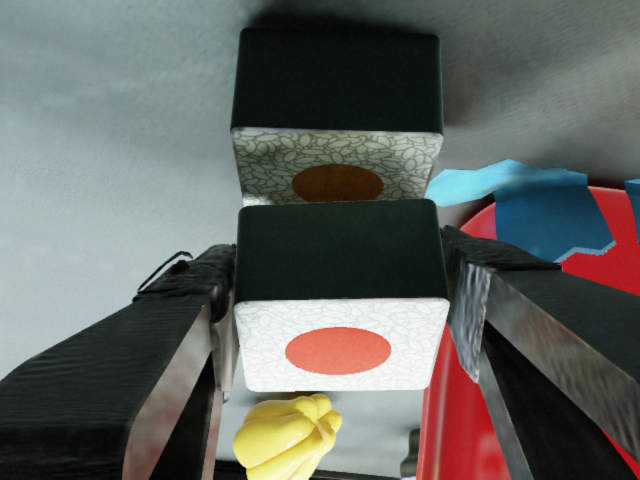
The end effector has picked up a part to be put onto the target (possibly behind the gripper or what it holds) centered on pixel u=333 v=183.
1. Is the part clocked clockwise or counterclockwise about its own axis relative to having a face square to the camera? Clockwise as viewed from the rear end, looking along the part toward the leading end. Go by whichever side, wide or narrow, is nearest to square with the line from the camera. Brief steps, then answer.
Across its leading end, its midline runs from [241, 259] to [426, 253]
Square to the camera, that would run from [242, 261] to [427, 250]
So it's rolled about 3° clockwise
So: Clockwise

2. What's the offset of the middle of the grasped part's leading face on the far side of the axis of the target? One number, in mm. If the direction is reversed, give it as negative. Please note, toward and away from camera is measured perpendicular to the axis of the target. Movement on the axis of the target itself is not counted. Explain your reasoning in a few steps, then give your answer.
Leading end at [334, 256], target at [333, 183]
Gap along the axis ≈ 9.9 mm
Pushed straight on, it lands at [335, 212]
Its miss has a component of 28.7 px to the far side
Scale that way ≈ 2.3 px/mm
Offset = 28.7 / 2.3 = 12.5 mm
So: 12.5

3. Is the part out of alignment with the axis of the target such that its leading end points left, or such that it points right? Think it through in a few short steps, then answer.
Leading end at [334, 256]
20 mm back along its center line: [339, 345]
If it were straight, that would be at [331, 353]
The difference has a component of 7.9 px right
At about 5.3 px/mm, that's 7.9 / 5.3 = 1.5 mm
Its rear end leans asin(1.5 / 20) = 4° that way, so its leading end points left
So: Left

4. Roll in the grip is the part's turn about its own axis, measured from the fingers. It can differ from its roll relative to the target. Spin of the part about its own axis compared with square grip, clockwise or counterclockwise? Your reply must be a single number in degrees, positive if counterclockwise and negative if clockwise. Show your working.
Across its leading end, its midline runs from [241, 259] to [426, 253]
Square in the fingers, that would run from [241, 259] to [426, 253]
So it's rolled about 0°
So: 0

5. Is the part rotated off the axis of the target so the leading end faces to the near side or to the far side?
Far side

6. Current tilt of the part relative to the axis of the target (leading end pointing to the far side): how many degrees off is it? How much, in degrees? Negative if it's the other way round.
11

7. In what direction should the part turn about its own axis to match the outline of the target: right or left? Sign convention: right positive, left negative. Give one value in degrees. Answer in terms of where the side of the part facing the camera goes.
1

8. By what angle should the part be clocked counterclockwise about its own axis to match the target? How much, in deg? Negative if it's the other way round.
-1

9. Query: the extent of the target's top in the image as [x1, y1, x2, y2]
[227, 126, 446, 228]

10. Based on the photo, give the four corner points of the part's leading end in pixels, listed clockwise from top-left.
[233, 202], [439, 196], [417, 299], [250, 305]

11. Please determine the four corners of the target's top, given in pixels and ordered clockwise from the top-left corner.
[227, 126], [446, 135], [417, 228], [244, 221]

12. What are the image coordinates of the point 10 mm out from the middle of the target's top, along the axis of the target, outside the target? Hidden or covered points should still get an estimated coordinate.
[332, 230]

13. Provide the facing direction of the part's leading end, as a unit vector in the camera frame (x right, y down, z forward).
[-0.04, -0.82, 0.57]
